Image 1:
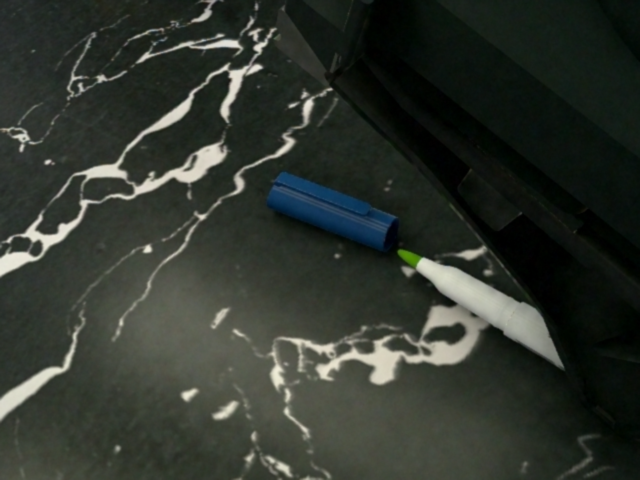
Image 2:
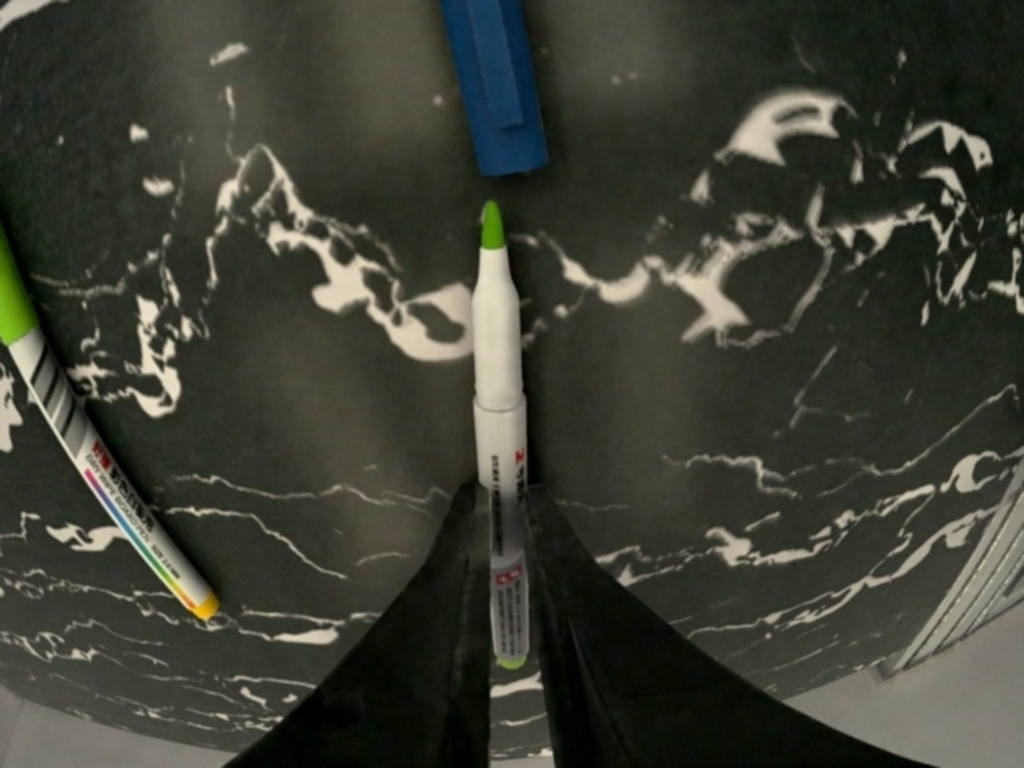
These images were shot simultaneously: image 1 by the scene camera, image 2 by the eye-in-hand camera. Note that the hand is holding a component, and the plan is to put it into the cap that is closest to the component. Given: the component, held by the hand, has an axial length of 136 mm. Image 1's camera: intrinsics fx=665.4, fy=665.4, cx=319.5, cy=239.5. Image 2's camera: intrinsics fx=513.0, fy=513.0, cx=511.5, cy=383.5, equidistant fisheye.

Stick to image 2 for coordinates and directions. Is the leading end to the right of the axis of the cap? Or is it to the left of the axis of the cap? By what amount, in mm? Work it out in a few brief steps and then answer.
Leading end at (491, 201), cap at (514, 167)
Gap along the axis ≈ 4.5 mm
Pushed straight in, it lands at (485, 174)
Its miss has a component of 29.6 px to the left
Scale that way ≈ 6.39 px/mm
Offset = 29.6 / 6.39 = 4.6 mm
So: 4.6 mm left
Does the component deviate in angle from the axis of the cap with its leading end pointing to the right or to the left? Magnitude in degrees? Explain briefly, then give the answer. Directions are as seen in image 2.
Leading end at (491, 201)
50 mm back along its center line: (502, 451)
If it were straight, that would be at (542, 447)
The difference has a component of 40.9 px to the left
At about 4.92 px/mm, that's 40.9 / 4.92 = 8.3 mm
Its rear end leans asin(8.3 / 50) = 10° that way, so its leading end points to the right
So: 10° right
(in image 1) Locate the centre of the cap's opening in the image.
(391, 234)
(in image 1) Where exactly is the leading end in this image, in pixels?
(398, 250)
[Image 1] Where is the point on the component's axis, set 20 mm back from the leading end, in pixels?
(457, 285)
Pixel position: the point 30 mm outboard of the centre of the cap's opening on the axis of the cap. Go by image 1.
(489, 272)
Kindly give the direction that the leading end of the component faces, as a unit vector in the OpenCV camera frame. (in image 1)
[-0.76, -0.47, 0.45]
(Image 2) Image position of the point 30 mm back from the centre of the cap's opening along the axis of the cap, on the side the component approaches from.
(546, 334)
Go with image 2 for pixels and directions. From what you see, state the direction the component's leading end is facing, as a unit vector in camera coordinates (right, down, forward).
[-0.02, -0.86, -0.52]
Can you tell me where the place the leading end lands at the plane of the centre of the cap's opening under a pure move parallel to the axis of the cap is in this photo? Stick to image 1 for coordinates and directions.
(384, 245)
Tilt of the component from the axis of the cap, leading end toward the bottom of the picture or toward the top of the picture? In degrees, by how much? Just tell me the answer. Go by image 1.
8° up
